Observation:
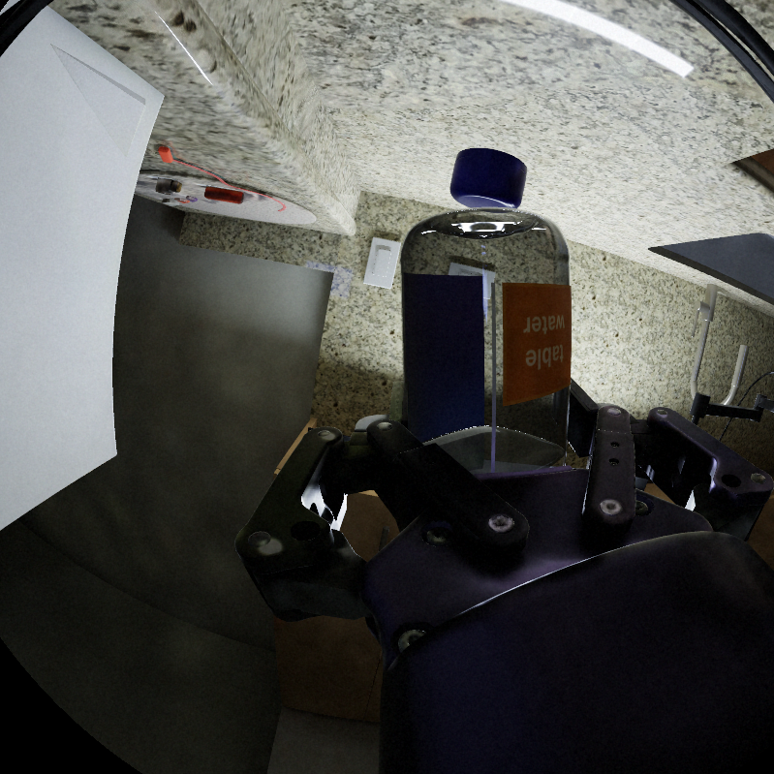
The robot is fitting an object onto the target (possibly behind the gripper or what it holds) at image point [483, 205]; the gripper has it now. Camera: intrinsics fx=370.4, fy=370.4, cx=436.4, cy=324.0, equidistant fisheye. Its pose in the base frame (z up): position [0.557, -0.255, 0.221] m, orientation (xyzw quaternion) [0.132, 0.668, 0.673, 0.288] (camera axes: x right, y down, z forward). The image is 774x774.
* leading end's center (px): [484, 221]
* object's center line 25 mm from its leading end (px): [485, 281]
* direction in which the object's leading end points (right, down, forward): [-0.02, -1.00, -0.06]
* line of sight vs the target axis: 74.6°
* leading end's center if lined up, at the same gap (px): [480, 221]
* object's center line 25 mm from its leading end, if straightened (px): [472, 280]
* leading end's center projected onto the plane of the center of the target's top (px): [487, 205]
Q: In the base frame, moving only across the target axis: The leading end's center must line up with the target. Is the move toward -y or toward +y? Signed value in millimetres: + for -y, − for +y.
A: +0.7
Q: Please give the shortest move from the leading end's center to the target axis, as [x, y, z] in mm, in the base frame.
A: [1.5, -0.7, 0.0]
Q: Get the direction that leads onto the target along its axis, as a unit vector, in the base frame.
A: [0.00, 0.00, -1.00]
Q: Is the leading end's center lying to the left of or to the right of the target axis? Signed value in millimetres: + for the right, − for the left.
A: +1.7
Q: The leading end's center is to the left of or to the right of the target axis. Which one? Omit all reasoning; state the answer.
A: right
